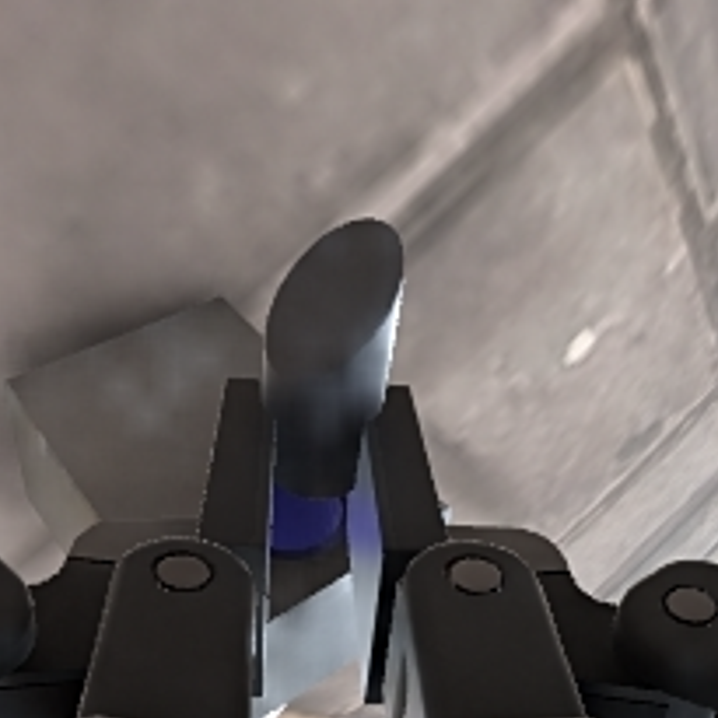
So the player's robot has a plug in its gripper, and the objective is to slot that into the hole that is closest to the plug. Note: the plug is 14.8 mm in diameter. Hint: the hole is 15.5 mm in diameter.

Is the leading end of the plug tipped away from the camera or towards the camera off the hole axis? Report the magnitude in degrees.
0°
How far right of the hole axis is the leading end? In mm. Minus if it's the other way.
3.1
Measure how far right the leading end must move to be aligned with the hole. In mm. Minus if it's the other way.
-3.1
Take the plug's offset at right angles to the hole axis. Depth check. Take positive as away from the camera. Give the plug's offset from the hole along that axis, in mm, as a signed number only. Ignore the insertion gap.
-1.8
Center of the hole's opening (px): (287, 506)
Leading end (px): (314, 465)
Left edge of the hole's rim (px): (233, 499)
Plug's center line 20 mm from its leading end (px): (325, 356)
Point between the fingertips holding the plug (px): (313, 447)
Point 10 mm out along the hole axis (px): (291, 462)
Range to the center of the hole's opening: 13.5 cm
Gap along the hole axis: 12.1 mm
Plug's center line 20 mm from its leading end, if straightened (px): (327, 357)
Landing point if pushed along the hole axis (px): (308, 518)
